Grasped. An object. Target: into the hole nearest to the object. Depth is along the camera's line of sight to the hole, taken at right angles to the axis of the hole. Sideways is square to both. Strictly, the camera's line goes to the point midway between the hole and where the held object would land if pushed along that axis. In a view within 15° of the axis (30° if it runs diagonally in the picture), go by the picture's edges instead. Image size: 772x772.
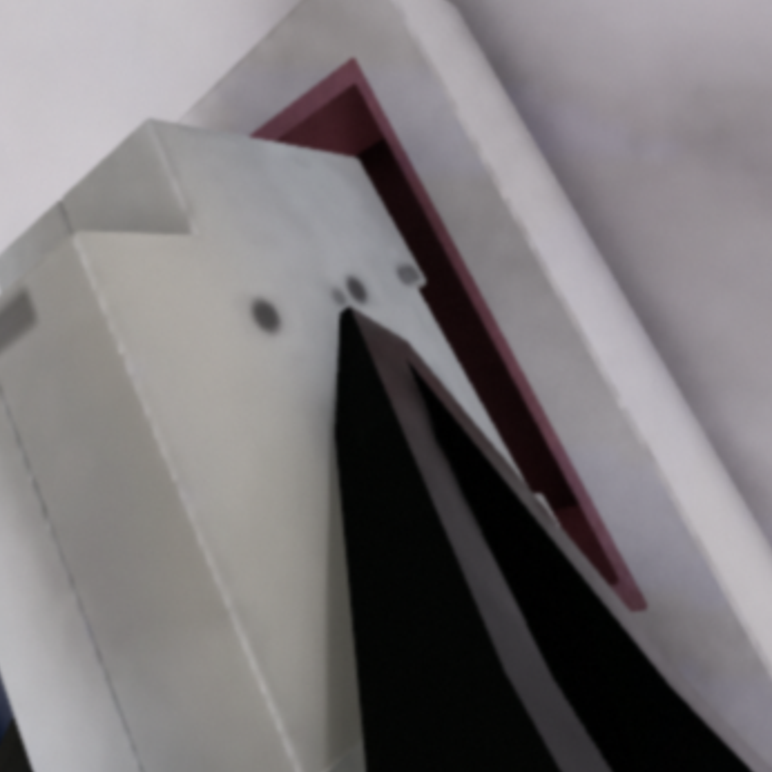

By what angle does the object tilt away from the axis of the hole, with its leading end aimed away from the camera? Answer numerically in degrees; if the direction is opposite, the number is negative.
0.1
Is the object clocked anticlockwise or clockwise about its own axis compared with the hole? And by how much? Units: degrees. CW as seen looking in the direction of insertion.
anticlockwise, 1.3°
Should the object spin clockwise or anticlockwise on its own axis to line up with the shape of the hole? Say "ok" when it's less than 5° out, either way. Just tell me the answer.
ok
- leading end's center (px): (379, 397)
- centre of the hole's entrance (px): (371, 357)
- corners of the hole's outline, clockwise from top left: (196, 198), (348, 69), (620, 581), (392, 630)
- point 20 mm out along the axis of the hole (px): (292, 394)
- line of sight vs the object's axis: 33.8°
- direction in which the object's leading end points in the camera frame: [0.50, -0.10, 0.86]
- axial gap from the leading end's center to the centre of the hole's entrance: 1.1 mm
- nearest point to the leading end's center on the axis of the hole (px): (367, 358)
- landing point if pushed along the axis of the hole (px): (383, 395)
